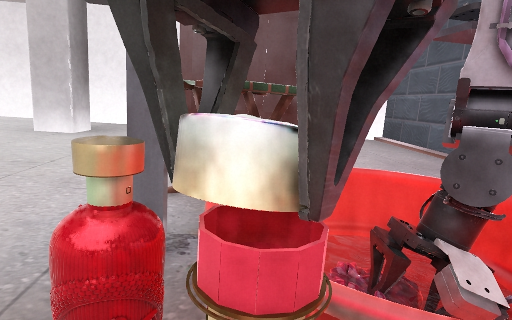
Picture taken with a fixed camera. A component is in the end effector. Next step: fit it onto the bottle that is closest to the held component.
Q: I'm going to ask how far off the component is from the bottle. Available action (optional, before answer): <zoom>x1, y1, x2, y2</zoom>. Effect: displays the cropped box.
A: <zoom>140, 40, 420, 320</zoom>
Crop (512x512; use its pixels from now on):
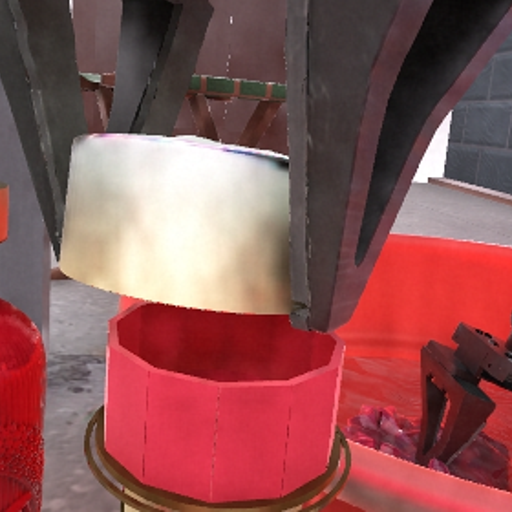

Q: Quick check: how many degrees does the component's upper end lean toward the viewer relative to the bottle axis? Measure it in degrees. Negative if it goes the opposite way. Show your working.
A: If it were straight, the component would be seen about 73° from end-on
It's seen about 81° from end-on
Its upper end leans 81 - 73 = 8° away from the viewer, so its lower end points toward the viewer
Answer: -8

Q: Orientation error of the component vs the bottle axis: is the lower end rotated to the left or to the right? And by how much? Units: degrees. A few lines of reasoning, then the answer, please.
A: Lower end at x=191, y=284
20 mm back along its center line: x=208, y=171
If it were straight, that would be at x=198, y=170
The difference has a component of 10.0 px to the right
At about 5.82 px/mm, that's 10.0 / 5.82 = 1.7 mm
Its upper end leans asin(1.7 / 20) = 5° that way, so its lower end points to the left
Answer: Left, 5°

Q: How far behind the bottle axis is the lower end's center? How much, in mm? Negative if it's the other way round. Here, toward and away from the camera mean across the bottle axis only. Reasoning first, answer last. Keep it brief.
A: Lower end at x=191, y=284, bottle at x=225, y=330
Gap along the axis ≈ 6.4 mm
Pushed straight on, it lands at x=189, y=318
Its miss has a component of 9.3 px away from the viewer
Scale that way ≈ 2.09 px/mm
Offset = 9.3 / 2.09 = 4.4 mm
Answer: 4.4

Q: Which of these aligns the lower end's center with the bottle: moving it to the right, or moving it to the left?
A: Right

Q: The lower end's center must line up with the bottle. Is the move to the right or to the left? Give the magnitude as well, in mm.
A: Right, 6.5 mm

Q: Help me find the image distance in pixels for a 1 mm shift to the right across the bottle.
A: 5.9

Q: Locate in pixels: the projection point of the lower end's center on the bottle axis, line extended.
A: x=228, y=294
